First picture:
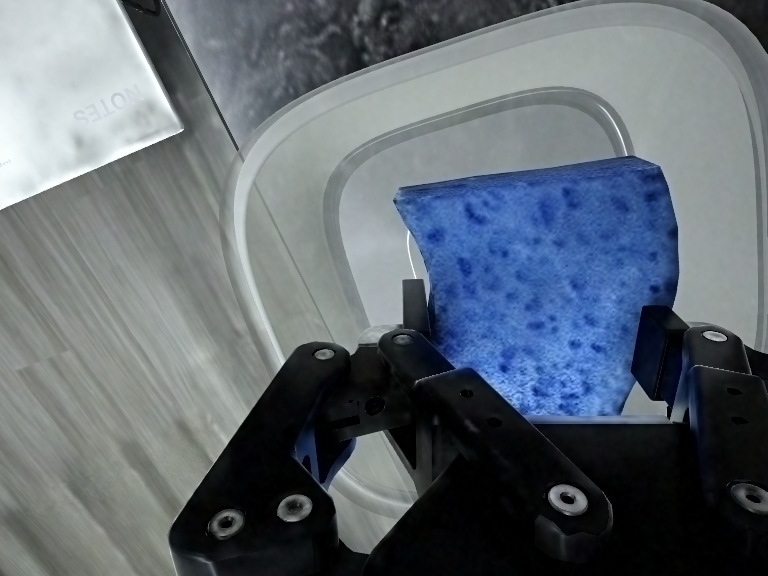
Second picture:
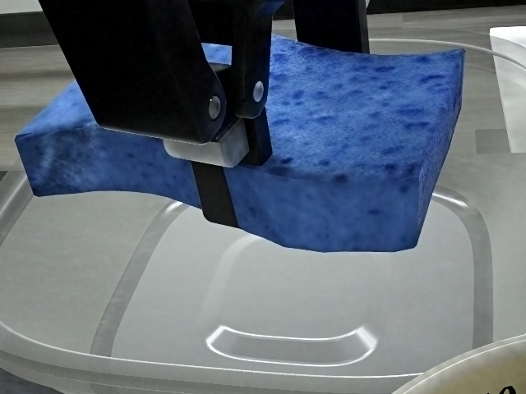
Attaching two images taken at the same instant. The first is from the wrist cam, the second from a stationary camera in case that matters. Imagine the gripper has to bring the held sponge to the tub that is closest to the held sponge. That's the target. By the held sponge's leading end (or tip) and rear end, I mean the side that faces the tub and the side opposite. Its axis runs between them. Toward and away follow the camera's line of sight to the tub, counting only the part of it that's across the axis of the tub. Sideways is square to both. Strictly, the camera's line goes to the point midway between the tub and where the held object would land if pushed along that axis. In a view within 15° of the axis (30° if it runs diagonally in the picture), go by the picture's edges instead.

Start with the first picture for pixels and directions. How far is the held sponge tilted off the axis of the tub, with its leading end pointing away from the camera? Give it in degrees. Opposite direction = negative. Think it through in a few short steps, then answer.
If it were straight, the held sponge would be seen about 31° from end-on
It's seen about 31° from end-on
Its rear end leans 31 - 31 = 0°
Final answer: 0
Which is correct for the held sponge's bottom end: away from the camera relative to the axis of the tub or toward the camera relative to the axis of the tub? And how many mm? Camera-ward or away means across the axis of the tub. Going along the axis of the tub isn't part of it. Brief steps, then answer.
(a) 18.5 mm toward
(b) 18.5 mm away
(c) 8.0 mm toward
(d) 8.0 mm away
The first picture: leading end at (516, 339), tub at (507, 314)
The second picture: leading end at (253, 154), tub at (281, 164)
Let g be the gap along the axis, d the offset away from the first picture's camera, and s the offset to the right in the first picture
s ≈ -0.1 mm
In the first picture it looks 9.1 mm out along the axis: 0.47 g + 0.89 d = 9.1
In the second picture it looks 4.2 mm out along the axis: 0.82 g + 0.09 d - 0.56 s = 4.2
Solving: g = 4.2 mm, d = 8.0 mm
Final answer: d
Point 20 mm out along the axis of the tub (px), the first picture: (518, 343)
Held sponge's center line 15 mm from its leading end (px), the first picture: (524, 363)
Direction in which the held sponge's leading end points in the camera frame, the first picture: [0.06, -0.40, 0.91]
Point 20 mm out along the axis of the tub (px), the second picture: (274, 108)
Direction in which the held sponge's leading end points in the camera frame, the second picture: [0.13, 0.80, 0.59]
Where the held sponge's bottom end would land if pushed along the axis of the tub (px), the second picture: (255, 165)
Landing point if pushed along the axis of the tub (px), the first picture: (514, 333)
